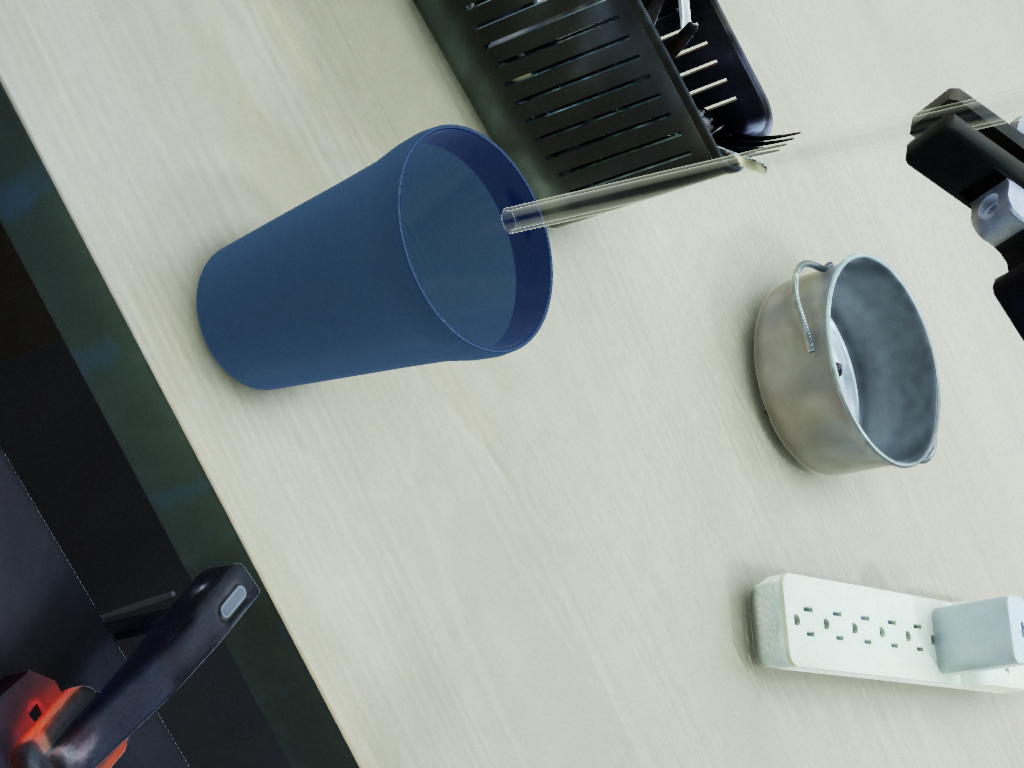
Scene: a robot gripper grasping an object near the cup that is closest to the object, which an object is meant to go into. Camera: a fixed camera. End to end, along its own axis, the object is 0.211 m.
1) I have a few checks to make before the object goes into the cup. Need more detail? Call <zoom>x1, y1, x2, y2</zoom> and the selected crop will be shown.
<zoom>270, 90, 640, 460</zoom>
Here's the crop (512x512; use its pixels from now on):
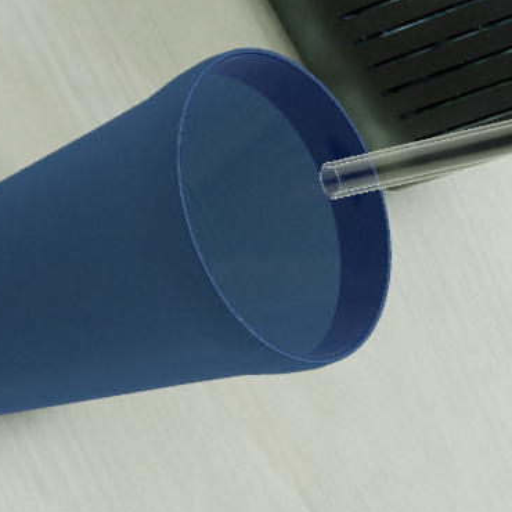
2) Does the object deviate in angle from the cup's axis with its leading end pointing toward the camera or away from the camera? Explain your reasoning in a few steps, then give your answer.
If it were straight, the object would be seen about 54° from end-on
It's seen about 58° from end-on
Its tail end leans 58 - 54 = 4° away from the camera, so its leading end points toward the camera
Answer: toward
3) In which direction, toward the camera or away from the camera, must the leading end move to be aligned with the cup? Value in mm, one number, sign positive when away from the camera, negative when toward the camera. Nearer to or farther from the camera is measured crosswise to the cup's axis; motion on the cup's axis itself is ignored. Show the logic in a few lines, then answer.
Leading end at (330, 181), cup at (289, 204)
Gap along the axis ≈ 17.0 mm
Pushed straight in, it lands at (279, 198)
Its miss has a component of 6.7 px toward the camera
Scale that way ≈ 2.33 px/mm
Offset = 6.7 / 2.33 = 2.9 mm
Answer: 2.9
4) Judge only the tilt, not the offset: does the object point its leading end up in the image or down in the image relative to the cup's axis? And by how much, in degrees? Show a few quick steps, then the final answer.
Leading end at (330, 181)
50 mm back along its center line: (498, 142)
If it were straight, that would be at (486, 125)
The difference has a component of 20.0 px down in the image
At about 4.11 px/mm, that's 20.0 / 4.11 = 4.9 mm
Its tail end leans asin(4.9 / 50) = 6° that way, so its leading end points up in the image
Answer: up, 6°
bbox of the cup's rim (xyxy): [181, 54, 387, 356]
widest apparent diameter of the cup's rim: 315 px
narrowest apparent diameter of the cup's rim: 188 px
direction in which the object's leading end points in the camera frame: [-0.83, 0.14, 0.55]
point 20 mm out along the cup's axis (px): (348, 184)
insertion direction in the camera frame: [-0.76, 0.22, 0.61]
